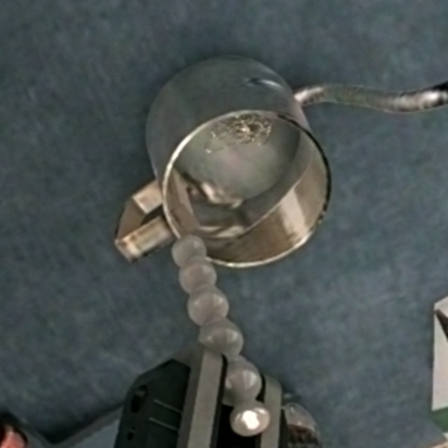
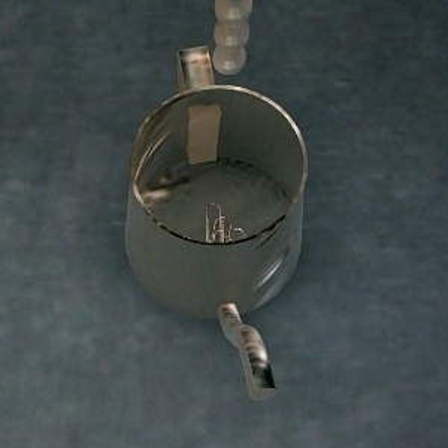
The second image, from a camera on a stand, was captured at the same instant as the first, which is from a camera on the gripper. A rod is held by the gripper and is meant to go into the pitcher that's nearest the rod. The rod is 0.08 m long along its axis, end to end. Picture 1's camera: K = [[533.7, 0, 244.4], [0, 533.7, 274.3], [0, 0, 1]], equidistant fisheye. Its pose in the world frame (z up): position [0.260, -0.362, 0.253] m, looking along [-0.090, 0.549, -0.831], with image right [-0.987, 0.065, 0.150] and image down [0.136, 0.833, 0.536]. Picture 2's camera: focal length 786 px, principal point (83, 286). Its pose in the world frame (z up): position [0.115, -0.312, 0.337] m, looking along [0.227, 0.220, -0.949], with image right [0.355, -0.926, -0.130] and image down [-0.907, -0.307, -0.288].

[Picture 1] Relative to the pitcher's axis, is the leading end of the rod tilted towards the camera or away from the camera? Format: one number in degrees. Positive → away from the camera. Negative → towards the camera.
1.1

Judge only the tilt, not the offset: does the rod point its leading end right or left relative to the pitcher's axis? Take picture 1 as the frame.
left

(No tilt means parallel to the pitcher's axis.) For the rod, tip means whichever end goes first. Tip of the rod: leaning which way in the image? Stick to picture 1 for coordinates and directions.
Left

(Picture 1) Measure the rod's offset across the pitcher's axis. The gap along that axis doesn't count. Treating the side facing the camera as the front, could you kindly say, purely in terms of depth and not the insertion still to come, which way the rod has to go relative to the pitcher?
Toward the front

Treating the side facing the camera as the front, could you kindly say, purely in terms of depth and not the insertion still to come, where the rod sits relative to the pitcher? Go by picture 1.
Behind it

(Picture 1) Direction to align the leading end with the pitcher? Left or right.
right
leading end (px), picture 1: (188, 248)
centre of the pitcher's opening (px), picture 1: (248, 193)
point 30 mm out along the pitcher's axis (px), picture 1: (263, 231)
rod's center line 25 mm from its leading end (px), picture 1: (202, 288)
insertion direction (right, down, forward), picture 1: [-0.15, -0.54, 0.83]
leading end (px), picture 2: (228, 60)
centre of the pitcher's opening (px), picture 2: (217, 163)
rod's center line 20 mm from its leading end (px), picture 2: (231, 31)
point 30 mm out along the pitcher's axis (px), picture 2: (219, 122)
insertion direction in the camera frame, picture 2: [0.13, 0.29, 0.95]
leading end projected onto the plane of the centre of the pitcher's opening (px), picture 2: (225, 101)
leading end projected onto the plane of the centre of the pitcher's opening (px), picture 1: (183, 213)
